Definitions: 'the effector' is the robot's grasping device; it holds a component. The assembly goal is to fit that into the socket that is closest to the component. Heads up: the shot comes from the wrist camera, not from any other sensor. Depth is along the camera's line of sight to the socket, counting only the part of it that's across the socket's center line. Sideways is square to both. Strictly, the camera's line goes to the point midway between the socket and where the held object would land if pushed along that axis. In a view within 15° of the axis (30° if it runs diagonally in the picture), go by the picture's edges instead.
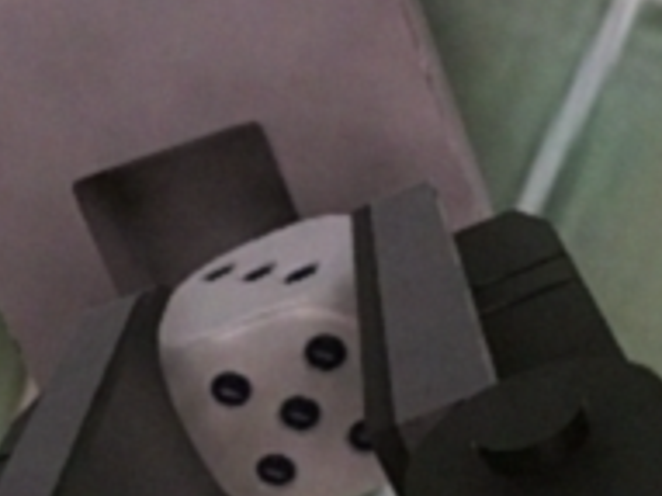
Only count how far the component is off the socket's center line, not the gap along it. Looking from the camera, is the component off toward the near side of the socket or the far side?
Near side
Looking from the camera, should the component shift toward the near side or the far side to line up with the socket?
Far side
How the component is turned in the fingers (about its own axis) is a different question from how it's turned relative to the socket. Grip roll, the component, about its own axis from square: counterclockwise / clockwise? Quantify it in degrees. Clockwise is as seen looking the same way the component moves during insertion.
counterclockwise, 1.4 degrees
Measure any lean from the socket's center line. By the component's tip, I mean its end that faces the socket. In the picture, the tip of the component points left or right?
left
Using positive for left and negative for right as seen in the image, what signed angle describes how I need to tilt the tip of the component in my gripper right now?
-5.0°
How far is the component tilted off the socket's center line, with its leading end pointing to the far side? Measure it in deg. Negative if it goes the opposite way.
3.5
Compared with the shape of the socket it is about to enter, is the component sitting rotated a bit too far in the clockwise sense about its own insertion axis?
No
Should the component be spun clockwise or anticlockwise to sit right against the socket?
clockwise
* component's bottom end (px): (306, 317)
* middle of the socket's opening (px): (201, 247)
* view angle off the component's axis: 24.6 degrees
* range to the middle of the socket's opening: 11.7 cm
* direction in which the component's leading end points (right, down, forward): [0.01, -0.23, 0.97]
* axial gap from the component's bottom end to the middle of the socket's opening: 19 mm
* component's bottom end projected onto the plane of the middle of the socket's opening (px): (330, 240)
